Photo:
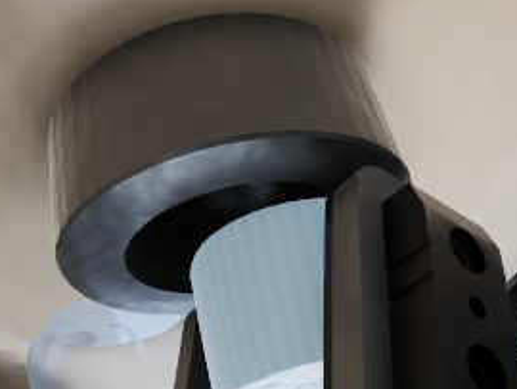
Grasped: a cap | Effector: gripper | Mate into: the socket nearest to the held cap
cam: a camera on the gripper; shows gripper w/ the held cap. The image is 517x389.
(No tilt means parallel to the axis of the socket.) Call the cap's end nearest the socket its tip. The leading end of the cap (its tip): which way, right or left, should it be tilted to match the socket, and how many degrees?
Left, 3°
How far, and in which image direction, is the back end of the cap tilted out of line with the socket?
3° to the left
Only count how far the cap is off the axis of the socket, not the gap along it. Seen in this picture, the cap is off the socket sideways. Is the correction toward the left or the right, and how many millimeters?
Toward the left, 8.3 mm
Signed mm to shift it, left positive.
8.3 mm
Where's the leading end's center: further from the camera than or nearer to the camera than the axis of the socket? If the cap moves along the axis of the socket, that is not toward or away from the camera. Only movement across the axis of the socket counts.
Further
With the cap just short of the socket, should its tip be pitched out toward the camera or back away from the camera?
Out toward the camera
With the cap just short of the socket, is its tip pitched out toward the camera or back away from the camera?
Back away from the camera
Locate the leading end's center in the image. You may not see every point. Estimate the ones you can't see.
(296, 254)
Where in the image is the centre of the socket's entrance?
(239, 245)
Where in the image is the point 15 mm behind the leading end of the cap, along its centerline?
(317, 343)
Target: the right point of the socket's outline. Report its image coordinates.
(351, 216)
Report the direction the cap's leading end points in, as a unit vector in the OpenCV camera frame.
[-0.23, -0.82, 0.52]
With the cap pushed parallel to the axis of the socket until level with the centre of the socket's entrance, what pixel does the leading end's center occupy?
(291, 237)
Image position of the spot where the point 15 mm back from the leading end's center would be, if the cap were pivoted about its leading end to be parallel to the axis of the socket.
(322, 343)
